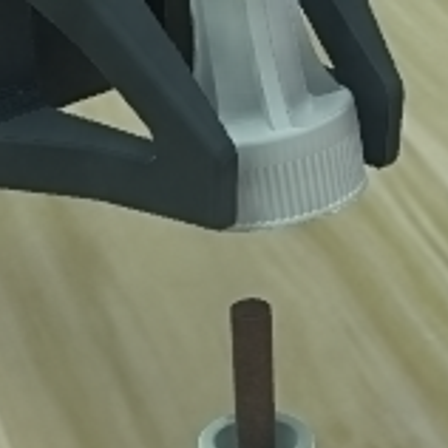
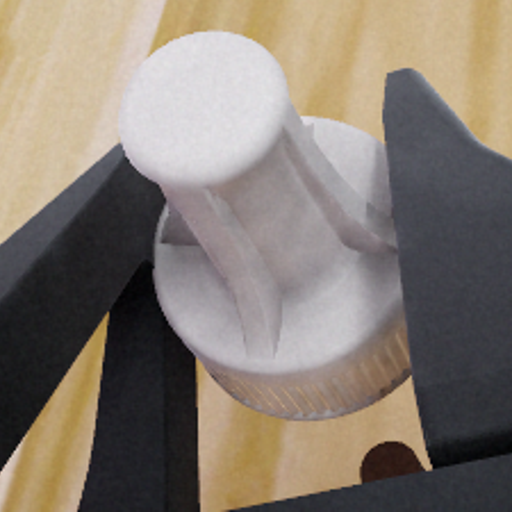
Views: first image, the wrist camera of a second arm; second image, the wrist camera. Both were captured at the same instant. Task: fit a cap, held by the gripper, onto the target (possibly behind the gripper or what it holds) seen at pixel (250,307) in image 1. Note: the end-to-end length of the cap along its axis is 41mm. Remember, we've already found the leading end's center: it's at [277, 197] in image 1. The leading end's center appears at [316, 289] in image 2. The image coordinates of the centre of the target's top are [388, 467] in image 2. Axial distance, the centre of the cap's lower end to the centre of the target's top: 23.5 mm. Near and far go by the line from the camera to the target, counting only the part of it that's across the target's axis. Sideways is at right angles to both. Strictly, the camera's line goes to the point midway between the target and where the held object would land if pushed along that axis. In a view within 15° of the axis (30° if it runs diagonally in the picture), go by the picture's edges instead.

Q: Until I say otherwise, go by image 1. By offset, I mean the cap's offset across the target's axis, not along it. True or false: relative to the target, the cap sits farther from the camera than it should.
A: False

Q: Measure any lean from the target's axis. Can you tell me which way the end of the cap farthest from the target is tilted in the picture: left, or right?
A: Left

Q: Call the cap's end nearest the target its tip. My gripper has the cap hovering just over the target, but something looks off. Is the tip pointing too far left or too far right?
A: Too far right.

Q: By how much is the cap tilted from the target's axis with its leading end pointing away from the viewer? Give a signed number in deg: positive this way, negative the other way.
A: -7

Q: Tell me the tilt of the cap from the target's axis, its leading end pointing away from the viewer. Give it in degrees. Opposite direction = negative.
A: -7

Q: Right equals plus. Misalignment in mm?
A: 5.1 mm

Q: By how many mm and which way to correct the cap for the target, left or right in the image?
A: 5.1 mm left
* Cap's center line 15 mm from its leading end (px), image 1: [261, 102]
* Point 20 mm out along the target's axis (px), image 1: [246, 195]
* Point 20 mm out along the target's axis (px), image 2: [333, 385]
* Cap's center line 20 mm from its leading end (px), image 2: [265, 209]
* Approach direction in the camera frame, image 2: [0.36, 0.64, 0.68]
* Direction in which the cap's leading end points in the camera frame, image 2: [0.28, 0.53, 0.80]
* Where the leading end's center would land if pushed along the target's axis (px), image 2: [379, 391]
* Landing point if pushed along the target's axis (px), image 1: [281, 331]

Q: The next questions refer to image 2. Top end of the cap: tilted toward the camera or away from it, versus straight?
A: Toward
